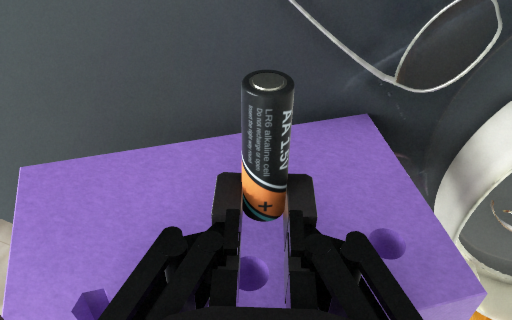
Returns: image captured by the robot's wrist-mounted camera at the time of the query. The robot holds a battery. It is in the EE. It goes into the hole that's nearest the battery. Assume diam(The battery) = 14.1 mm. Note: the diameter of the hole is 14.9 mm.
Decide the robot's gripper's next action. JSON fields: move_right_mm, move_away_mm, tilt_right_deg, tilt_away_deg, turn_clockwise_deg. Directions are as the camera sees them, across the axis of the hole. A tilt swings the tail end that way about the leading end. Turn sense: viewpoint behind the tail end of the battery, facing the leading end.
{"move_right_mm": -4.0, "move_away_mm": -3.0, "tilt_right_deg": 1, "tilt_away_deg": -5, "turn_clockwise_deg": 0}
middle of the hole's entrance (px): [249, 273]
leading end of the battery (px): [263, 209]
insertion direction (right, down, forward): [-0.02, 0.71, 0.70]
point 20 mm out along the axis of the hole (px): [250, 241]
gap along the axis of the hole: 33.7 mm
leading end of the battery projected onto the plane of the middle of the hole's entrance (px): [260, 266]
